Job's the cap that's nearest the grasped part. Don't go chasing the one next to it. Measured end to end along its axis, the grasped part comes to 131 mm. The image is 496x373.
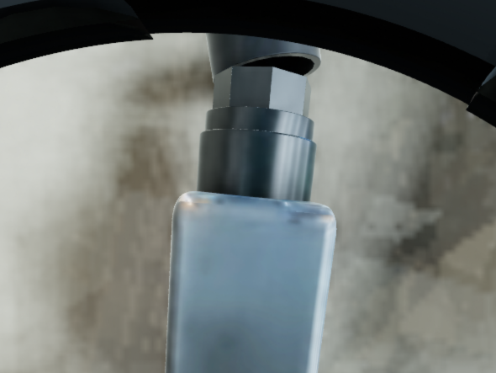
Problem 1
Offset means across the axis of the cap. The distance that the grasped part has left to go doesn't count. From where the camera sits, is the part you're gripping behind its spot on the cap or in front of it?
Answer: In front
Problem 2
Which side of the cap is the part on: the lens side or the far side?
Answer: the lens side
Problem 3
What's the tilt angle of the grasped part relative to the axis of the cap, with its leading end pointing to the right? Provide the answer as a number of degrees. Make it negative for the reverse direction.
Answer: 14
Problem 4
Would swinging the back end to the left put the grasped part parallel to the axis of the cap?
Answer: No
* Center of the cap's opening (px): [266, 74]
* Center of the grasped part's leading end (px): [263, 82]
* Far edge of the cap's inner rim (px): [268, 87]
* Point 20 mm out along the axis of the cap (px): [276, 148]
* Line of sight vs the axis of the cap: 75°
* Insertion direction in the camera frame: [-0.15, -0.97, -0.21]
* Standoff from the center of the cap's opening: 4.7 mm
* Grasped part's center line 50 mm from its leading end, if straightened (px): [289, 272]
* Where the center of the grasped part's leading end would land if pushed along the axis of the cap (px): [261, 62]
